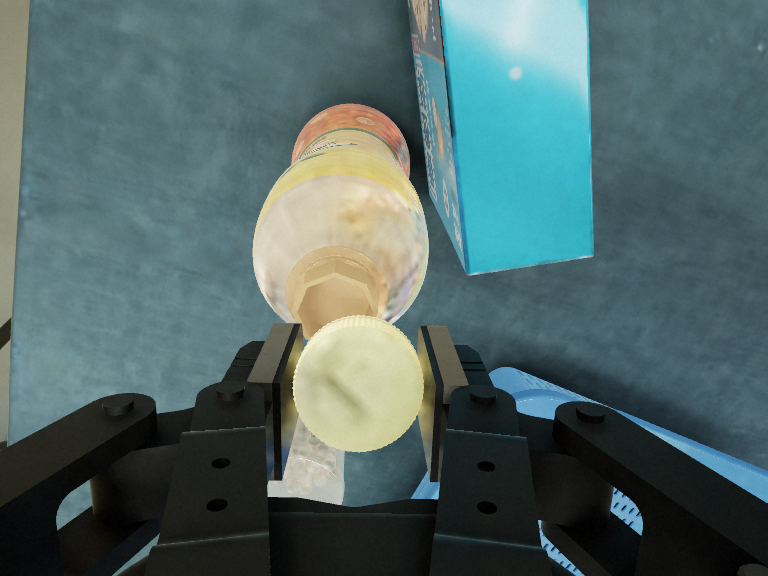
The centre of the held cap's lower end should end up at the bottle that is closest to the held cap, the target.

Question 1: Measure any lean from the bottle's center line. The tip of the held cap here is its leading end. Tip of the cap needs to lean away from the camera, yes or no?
No
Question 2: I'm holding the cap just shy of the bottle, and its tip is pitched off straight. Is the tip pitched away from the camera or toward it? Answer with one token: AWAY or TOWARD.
AWAY
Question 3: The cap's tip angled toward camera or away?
away
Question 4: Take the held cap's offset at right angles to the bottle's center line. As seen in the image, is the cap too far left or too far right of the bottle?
Too far right
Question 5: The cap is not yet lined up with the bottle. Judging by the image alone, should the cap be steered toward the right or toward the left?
Toward the left
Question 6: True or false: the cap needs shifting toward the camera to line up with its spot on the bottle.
True
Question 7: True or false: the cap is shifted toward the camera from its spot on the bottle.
False
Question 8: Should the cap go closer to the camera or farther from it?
Closer
